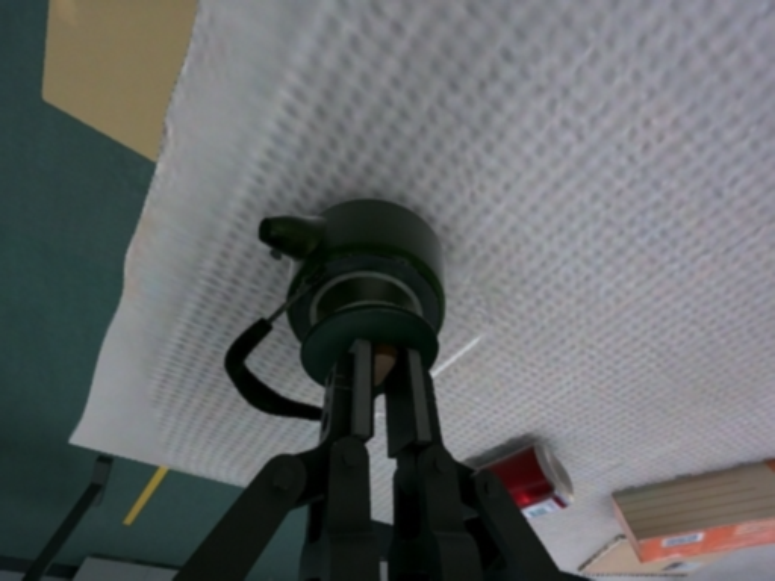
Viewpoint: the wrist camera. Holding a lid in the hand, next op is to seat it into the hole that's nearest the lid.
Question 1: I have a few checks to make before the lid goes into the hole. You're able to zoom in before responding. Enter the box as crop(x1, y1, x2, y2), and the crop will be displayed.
crop(280, 200, 500, 420)
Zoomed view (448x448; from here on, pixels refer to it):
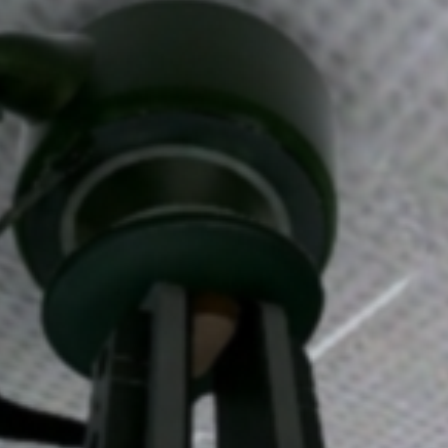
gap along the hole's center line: 17 mm
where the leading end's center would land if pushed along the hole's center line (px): (184, 232)
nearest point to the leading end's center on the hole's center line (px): (173, 289)
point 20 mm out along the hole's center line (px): (172, 298)
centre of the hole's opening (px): (176, 244)
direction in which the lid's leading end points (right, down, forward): [-0.10, -0.64, 0.76]
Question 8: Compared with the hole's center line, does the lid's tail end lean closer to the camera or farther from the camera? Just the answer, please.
farther
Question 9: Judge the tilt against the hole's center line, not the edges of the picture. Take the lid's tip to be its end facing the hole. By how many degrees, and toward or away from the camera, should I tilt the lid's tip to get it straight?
6 degrees, away from the camera.
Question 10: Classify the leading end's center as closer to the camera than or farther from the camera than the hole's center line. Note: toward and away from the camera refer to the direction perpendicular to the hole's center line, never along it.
closer
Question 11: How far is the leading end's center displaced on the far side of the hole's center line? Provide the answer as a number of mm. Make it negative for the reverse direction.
-4
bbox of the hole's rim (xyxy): [71, 156, 279, 317]
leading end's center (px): (182, 276)
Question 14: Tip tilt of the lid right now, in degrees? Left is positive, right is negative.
+5°
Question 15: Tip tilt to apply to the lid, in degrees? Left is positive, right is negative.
-5°
